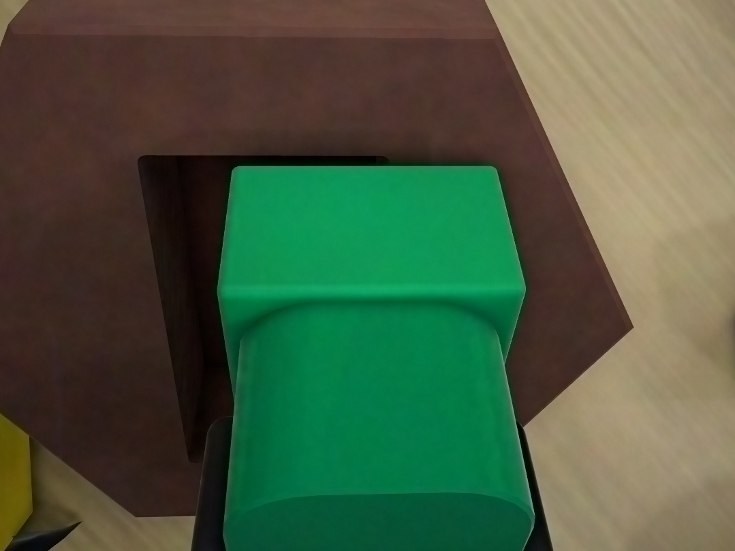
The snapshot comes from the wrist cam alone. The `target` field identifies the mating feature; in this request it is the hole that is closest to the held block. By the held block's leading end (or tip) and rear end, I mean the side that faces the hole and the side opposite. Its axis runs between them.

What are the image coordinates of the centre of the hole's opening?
x=274, y=333
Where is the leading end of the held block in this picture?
x=357, y=330
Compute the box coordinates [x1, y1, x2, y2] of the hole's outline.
[135, 155, 390, 463]
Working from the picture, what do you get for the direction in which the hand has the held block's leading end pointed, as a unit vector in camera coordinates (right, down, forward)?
[-0.04, -0.71, 0.71]
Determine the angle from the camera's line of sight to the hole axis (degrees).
45°
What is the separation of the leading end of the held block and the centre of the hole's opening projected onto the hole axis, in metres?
0.0064 m
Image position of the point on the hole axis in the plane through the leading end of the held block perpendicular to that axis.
x=271, y=363
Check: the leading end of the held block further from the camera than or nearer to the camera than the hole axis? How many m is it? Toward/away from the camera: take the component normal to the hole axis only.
nearer, 0.0070 m
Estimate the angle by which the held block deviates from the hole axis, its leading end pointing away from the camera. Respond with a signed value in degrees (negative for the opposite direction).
-8
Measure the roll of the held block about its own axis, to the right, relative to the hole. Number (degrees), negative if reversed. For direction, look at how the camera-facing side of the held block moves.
0
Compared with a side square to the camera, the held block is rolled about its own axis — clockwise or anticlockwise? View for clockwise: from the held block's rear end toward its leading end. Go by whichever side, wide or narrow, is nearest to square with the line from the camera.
clockwise
